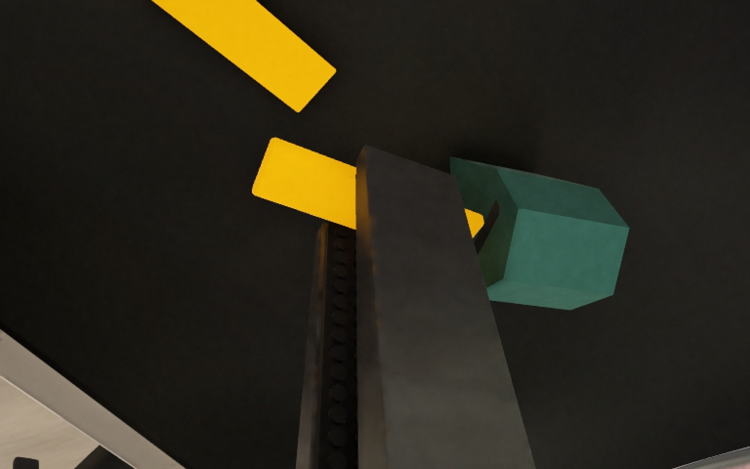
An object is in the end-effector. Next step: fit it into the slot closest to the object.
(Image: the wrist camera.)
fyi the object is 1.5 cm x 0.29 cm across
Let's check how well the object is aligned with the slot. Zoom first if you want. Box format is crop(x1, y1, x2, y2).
crop(200, 100, 500, 400)
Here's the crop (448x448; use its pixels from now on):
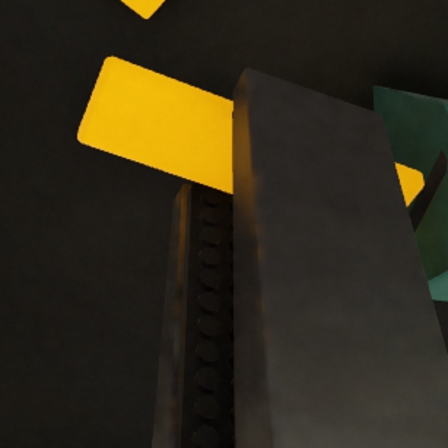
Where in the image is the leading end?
(400, 211)
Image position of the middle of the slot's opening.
(423, 201)
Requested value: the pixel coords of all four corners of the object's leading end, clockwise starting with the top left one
(425, 173), (428, 186), (377, 247), (376, 234)
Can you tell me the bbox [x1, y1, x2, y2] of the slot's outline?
[401, 154, 444, 240]
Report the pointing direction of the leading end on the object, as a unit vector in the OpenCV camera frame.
[0.91, 0.31, 0.28]
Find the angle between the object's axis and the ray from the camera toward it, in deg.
64°
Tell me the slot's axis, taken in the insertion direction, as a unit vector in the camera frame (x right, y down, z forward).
[0.95, 0.14, 0.26]
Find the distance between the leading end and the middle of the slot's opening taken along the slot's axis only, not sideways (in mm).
3 mm
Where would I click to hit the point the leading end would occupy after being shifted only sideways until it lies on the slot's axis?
(403, 197)
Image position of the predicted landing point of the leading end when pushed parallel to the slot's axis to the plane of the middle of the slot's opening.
(420, 214)
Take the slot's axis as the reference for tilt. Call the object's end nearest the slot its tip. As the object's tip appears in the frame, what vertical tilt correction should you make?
Tip tilted up
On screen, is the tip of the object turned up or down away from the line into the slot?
down
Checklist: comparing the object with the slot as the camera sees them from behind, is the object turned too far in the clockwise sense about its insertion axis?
Yes
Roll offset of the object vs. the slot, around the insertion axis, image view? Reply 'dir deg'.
cw 7
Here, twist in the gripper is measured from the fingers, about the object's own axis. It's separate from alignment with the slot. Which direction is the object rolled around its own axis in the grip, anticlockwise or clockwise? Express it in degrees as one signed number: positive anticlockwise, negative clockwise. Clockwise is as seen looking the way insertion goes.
+2
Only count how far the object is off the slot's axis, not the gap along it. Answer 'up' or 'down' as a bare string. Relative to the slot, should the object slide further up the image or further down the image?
up
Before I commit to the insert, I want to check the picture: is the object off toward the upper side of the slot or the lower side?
It's off toward the lower side in the picture.
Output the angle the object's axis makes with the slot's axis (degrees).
10°
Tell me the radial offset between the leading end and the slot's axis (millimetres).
2 mm
